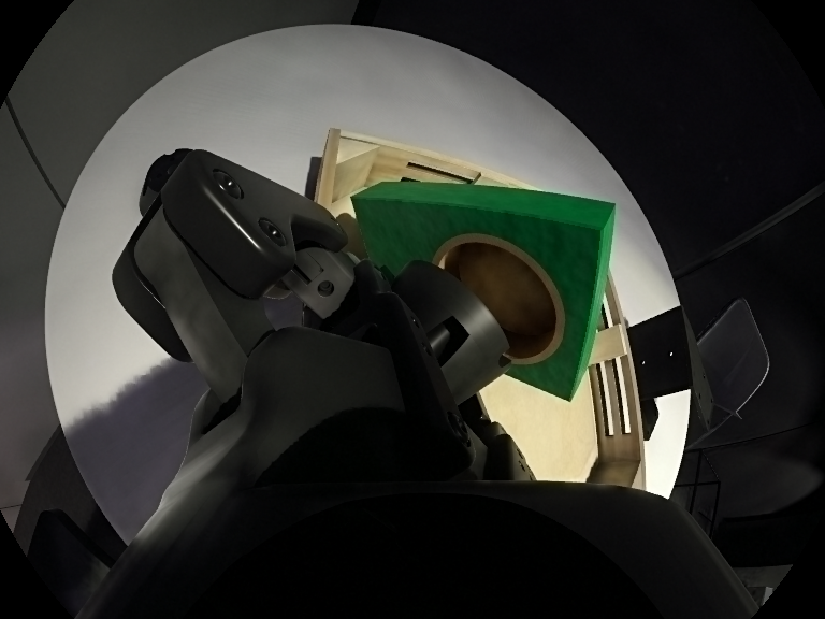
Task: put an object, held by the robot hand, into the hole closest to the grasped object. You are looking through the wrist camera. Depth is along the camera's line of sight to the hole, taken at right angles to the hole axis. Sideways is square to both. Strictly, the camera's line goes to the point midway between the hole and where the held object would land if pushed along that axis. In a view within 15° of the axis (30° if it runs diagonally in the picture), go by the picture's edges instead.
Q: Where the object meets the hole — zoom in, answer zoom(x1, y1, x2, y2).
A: zoom(290, 120, 590, 420)
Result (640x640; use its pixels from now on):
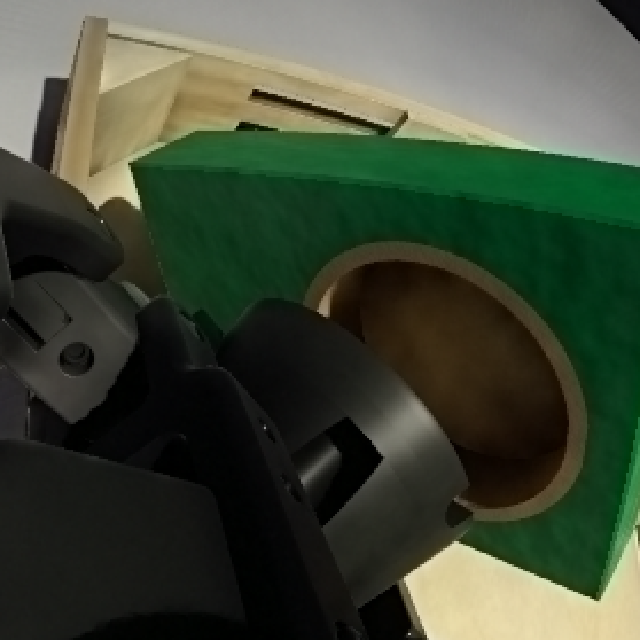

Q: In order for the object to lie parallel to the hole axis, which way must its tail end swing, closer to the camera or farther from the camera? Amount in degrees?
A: 14 degrees closer

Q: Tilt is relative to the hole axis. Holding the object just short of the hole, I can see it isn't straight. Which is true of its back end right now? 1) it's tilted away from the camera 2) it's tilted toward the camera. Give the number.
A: 1

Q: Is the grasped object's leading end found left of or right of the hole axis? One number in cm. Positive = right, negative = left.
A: -0.8

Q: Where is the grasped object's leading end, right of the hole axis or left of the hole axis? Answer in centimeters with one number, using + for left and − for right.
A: 0.8

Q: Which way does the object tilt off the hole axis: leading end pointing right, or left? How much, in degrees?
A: 2 degrees right

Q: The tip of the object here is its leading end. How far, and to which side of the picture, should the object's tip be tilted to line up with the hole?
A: 2° to the left
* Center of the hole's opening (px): (430, 395)
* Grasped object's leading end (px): (349, 426)
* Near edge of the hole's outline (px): (512, 312)
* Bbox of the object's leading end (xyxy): [243, 298, 472, 539]
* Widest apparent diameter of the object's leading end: 312 px
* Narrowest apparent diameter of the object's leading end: 116 px
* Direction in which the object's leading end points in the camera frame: [0.72, -0.63, 0.29]

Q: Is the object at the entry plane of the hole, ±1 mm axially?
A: No
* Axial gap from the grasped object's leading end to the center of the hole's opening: 1.9 cm
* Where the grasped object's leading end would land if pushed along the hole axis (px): (400, 375)
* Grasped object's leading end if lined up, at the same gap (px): (382, 449)
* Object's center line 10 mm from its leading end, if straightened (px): (319, 456)
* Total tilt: 14 degrees
